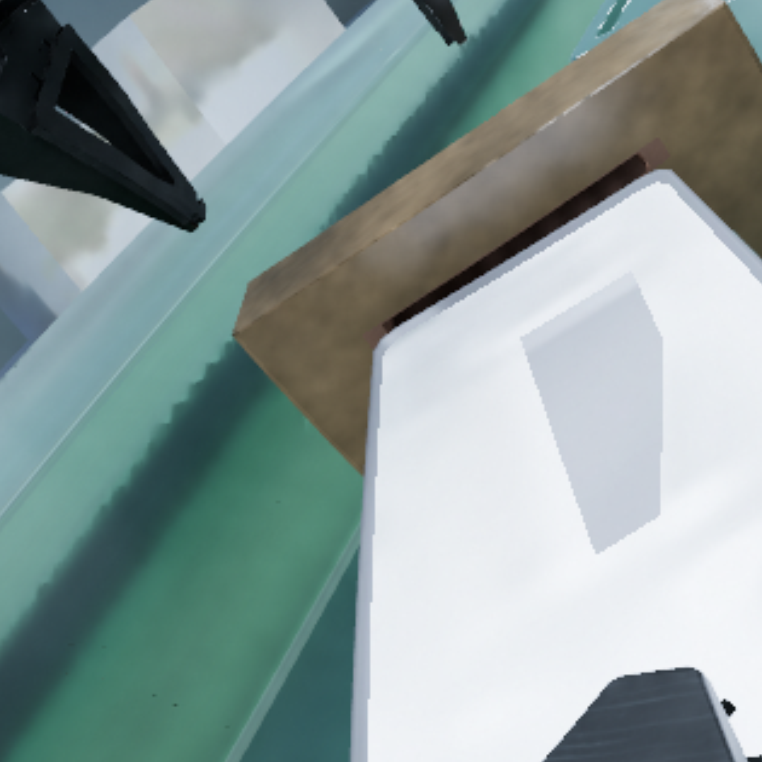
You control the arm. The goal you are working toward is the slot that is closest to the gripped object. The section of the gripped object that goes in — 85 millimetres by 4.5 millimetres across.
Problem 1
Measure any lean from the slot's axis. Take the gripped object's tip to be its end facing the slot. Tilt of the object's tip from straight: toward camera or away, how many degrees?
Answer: Away, 3.1°

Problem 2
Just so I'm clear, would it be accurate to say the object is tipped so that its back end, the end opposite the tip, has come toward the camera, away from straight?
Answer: Yes

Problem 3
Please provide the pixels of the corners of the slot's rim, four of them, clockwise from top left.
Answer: [380, 324], [639, 151], [651, 169], [394, 340]

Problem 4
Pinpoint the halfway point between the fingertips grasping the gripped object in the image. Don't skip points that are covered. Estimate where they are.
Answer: [683, 716]

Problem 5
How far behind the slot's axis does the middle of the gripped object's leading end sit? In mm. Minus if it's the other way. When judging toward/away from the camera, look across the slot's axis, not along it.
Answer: -8.3

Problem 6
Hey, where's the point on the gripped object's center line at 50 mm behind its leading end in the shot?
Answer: [550, 348]

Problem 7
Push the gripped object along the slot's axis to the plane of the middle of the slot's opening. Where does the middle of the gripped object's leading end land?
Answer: [509, 221]

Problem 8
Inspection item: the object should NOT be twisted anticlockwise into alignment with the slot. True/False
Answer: False

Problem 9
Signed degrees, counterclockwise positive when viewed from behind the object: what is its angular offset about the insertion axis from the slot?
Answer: -2.5

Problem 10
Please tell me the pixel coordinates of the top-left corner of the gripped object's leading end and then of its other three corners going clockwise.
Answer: [388, 331], [650, 170], [658, 185], [398, 344]

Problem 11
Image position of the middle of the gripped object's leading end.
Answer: [522, 260]

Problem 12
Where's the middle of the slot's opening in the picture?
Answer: [514, 249]
